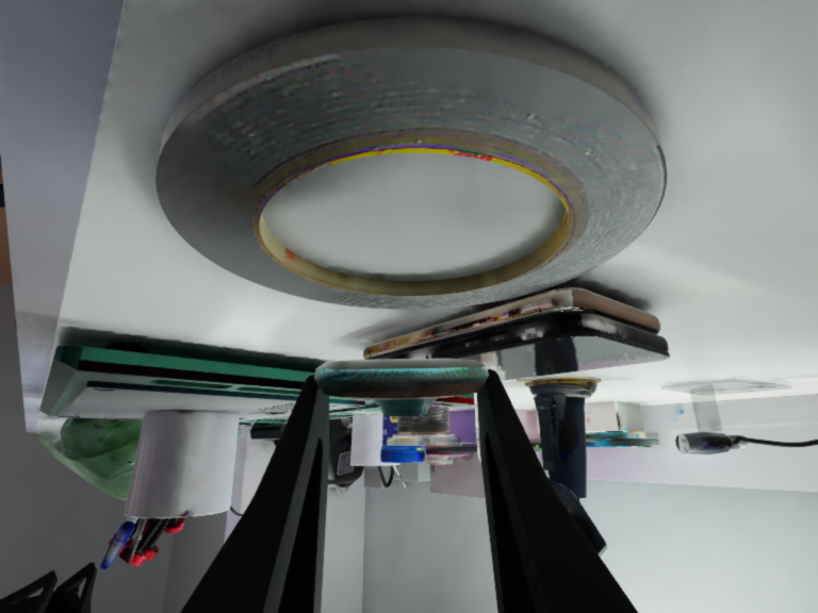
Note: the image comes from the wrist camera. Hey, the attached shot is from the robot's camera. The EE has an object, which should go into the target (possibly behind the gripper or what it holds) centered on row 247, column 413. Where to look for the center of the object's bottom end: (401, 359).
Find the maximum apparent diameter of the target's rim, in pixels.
309
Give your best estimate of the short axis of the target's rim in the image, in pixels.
142
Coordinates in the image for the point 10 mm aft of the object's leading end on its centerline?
(402, 398)
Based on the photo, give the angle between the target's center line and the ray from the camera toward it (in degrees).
64.3
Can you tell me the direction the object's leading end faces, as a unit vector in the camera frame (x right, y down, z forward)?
[-0.01, -0.99, 0.12]
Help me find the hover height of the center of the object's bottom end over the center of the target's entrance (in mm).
29.6
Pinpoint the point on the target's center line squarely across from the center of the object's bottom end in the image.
(414, 355)
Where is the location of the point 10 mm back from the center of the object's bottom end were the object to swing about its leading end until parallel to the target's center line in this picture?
(401, 398)
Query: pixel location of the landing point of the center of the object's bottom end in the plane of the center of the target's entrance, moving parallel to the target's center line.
(401, 254)
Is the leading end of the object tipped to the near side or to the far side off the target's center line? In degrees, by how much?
10.9° to the near side
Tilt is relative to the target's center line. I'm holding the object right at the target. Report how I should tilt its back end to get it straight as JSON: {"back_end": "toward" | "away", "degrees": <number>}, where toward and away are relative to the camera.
{"back_end": "toward", "degrees": 10.9}
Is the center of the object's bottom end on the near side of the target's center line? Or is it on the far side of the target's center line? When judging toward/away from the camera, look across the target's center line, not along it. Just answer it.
far side
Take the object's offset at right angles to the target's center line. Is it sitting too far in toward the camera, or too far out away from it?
Too far out away from it
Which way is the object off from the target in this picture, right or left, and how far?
Left, 3.3 mm
